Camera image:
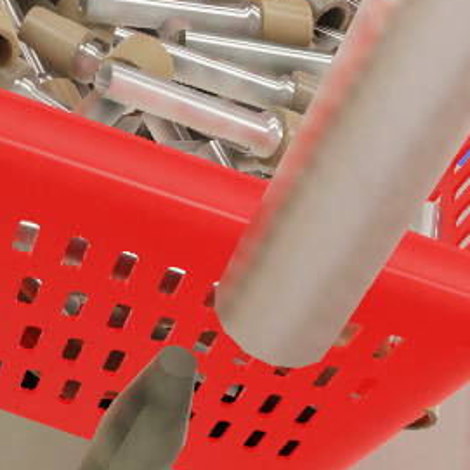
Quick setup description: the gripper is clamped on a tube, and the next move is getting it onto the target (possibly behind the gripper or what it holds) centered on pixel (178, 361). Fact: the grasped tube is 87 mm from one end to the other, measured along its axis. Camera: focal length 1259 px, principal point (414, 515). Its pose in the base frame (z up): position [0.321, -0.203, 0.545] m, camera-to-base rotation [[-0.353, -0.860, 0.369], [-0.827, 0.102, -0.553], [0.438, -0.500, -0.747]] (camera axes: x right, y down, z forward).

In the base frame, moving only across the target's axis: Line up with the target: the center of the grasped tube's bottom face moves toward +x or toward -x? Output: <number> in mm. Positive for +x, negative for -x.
2.2
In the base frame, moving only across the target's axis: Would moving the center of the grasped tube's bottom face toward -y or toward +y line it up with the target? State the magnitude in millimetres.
+y, 6.0 mm
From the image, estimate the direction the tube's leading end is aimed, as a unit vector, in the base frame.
[-0.01, 0.01, -1.00]
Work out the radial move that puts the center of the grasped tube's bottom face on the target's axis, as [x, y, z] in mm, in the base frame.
[2.2, 6.0, 0.0]
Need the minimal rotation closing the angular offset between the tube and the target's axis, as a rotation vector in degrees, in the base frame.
[-1, 0, 0]
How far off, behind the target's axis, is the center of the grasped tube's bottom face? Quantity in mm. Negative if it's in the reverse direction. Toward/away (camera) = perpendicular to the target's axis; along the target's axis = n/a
2.1
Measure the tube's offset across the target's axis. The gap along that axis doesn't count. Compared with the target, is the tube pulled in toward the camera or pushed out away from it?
Pushed out
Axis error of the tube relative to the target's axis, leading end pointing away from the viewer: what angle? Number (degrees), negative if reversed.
-1
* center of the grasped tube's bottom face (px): (274, 316)
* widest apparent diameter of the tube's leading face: 129 px
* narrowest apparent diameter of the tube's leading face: 87 px
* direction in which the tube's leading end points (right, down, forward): [-0.44, 0.51, 0.74]
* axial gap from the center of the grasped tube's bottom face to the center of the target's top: 9.9 mm
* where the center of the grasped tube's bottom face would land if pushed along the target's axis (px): (240, 377)
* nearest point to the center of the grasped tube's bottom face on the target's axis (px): (210, 298)
